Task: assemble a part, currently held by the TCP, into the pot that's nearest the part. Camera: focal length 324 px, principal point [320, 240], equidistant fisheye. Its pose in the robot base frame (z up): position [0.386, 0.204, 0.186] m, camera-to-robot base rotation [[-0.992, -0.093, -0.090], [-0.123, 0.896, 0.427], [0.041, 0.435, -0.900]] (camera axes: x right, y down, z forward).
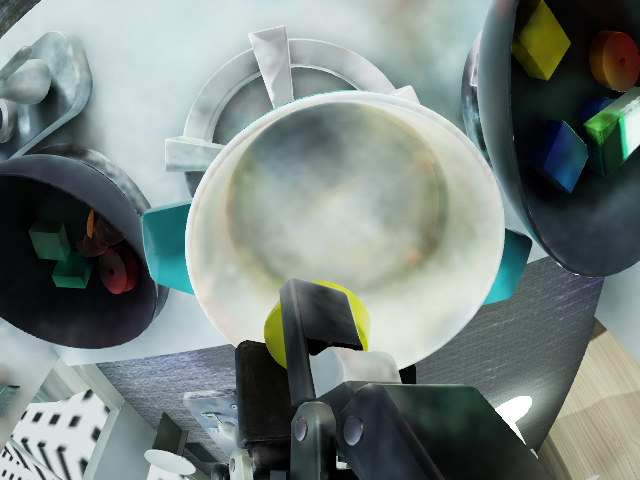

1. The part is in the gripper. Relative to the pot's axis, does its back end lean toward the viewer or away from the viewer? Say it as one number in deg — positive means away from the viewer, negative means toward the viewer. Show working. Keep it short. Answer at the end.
Leading end at [322, 323]
10 mm back along its center line: [315, 339]
If it were straight, that would be at [323, 341]
The difference has a component of 2.3 px toward the viewer
At about 2.06 px/mm, that's 2.3 / 2.06 = 1.1 mm
Its back end leans asin(1.1 / 10) = 6° that way, so its leading end points away from the viewer
Final answer: -6

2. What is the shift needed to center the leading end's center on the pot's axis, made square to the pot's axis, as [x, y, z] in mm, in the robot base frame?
[-9.2, -20.0, 0.0]

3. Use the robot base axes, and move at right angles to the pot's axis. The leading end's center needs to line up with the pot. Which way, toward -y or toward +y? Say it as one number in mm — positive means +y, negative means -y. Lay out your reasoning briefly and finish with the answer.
Move to the right ≈ 14.2 mm, along [-0.96, -0.27, 0.00]
Move away from the viewer ≈ -16.8 mm, along [-0.27, 0.96, 0.00]
y: 14.2 × -0.27 + -16.8 × 0.96 = -20.0 mm
Final answer: -20.0

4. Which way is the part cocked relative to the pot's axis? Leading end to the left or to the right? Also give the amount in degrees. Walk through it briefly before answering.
Leading end at [322, 323]
10 mm back along its center line: [315, 339]
If it were straight, that would be at [323, 341]
The difference has a component of 7.4 px to the left
At about 2.87 px/mm, that's 7.4 / 2.87 = 2.6 mm
Its back end leans asin(2.6 / 10) = 15° that way, so its leading end points to the right
Final answer: right, 15°

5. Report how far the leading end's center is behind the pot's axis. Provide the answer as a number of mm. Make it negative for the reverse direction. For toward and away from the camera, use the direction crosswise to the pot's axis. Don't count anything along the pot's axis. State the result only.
+16.8

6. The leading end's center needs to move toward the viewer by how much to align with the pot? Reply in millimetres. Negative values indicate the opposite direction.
+16.8

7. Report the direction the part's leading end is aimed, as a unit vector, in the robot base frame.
[-0.28, 0.04, -0.96]

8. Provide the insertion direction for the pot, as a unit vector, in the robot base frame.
[0.00, 0.00, -1.00]

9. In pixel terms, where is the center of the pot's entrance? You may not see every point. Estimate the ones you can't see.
[353, 271]

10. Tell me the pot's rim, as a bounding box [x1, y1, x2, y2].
[191, 100, 500, 379]

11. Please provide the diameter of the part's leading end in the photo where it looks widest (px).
98 px

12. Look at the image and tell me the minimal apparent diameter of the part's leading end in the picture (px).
77 px

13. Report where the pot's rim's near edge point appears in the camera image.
[331, 100]

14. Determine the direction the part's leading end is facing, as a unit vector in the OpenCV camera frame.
[0.23, -0.36, 0.90]

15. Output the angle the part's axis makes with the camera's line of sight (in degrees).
38°

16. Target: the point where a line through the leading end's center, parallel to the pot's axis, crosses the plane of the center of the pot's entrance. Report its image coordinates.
[321, 313]
